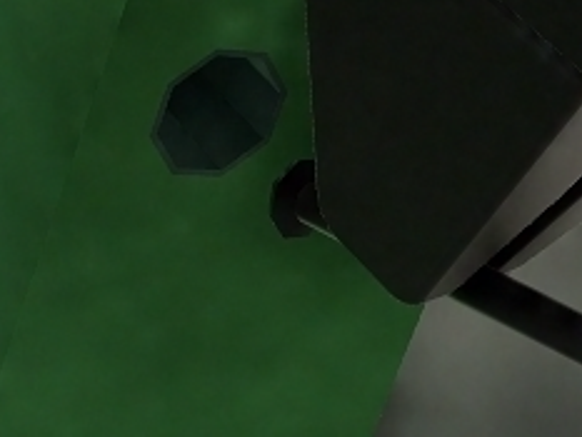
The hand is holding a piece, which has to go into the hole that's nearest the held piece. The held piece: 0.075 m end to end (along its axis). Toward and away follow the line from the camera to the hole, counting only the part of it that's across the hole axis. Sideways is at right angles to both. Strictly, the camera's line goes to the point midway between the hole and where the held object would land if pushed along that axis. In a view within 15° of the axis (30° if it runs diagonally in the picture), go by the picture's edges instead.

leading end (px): [295, 194]
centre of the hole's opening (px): [219, 113]
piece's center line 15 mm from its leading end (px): [435, 265]
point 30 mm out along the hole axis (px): [417, 330]
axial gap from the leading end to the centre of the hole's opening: 12 mm
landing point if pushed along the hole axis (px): [221, 113]
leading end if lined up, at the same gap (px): [293, 194]
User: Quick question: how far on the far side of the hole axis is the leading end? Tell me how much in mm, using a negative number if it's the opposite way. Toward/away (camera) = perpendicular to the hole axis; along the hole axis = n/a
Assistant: 0
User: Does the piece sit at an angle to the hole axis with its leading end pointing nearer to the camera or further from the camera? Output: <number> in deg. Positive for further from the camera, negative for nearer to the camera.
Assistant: 0
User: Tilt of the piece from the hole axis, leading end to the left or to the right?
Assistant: left
